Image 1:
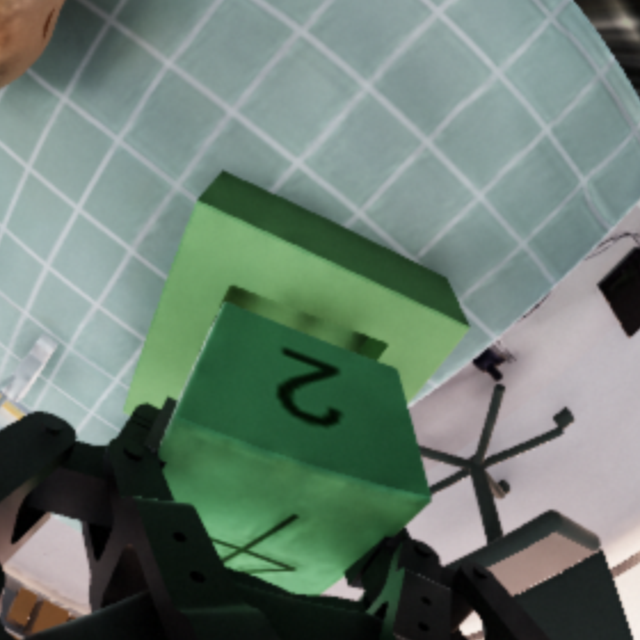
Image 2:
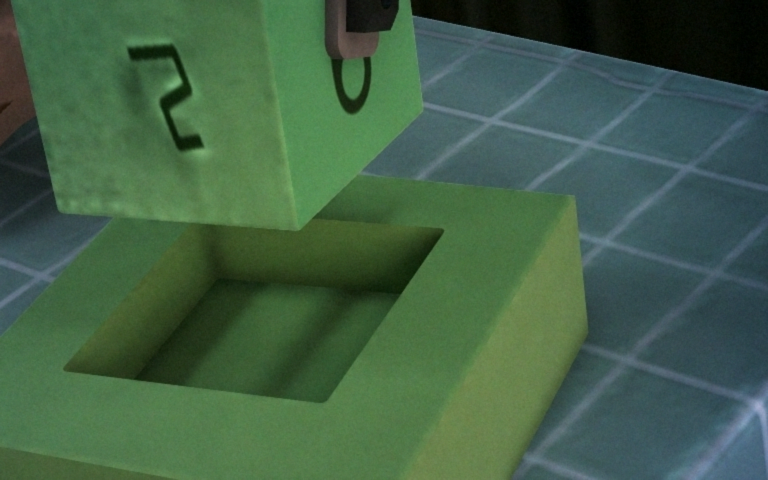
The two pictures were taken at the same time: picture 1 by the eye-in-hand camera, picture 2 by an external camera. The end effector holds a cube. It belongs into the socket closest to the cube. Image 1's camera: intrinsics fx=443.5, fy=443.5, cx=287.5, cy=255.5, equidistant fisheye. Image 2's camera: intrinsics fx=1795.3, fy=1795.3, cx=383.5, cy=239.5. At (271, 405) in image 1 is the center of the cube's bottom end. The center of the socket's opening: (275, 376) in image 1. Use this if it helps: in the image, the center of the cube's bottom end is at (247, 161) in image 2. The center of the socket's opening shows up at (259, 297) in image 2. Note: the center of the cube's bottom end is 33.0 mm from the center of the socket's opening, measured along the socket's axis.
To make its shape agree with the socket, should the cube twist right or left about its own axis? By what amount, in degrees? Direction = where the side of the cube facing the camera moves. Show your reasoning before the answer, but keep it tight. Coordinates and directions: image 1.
Across its leading end, its midline runs from (191, 369) to (347, 436)
Matched to the socket, that would run from (190, 370) to (348, 435)
So it's rolled about 1° right
Final answer: Left, 1°
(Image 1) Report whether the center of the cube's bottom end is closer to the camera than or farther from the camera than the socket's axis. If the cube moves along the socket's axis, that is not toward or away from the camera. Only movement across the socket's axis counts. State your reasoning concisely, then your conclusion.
Image 1: leading end at (271, 405), socket at (275, 376)
Image 2: leading end at (247, 161), socket at (259, 297)
Let g be the gap along the axis, d the offset away from image 1's camera, and s the offset to the right in image 1
s ≈ 0.5 mm
In image 1 it looks 11.6 mm out along the axis: 0.66 g + 0.75 d = 11.6
In image 2 it looks 34.7 mm out along the axis: 0.84 g - 0.53 d - 0.15 s = 34.7
Solving: g = 32.9 mm, d = -13.5 mm
Final answer: Closer
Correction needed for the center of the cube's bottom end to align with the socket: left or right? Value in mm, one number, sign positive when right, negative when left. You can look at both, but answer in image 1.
-0.5
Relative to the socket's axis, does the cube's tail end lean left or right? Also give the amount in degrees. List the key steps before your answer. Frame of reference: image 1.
Leading end at (271, 405)
50 mm back along its center line: (257, 506)
If it were straight, that would be at (254, 515)
The difference has a component of 1.2 px right
At about 3.33 px/mm, that's 1.2 / 3.33 = 0.4 mm
Its tail end leans asin(0.4 / 50) = 0° that way
Final answer: 0°
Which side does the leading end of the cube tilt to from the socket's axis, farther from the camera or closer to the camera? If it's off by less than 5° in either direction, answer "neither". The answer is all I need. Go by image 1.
Farther
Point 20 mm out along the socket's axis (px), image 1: (270, 406)
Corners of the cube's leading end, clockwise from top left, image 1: (229, 290), (398, 368), (304, 488), (162, 431)
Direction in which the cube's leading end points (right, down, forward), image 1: [0.06, -0.33, 0.94]
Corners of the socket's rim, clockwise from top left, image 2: (208, 203), (445, 229), (321, 411), (61, 369)
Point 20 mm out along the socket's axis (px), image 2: (245, 233)
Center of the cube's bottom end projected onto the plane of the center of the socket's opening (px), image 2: (269, 268)
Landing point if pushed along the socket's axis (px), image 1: (279, 354)
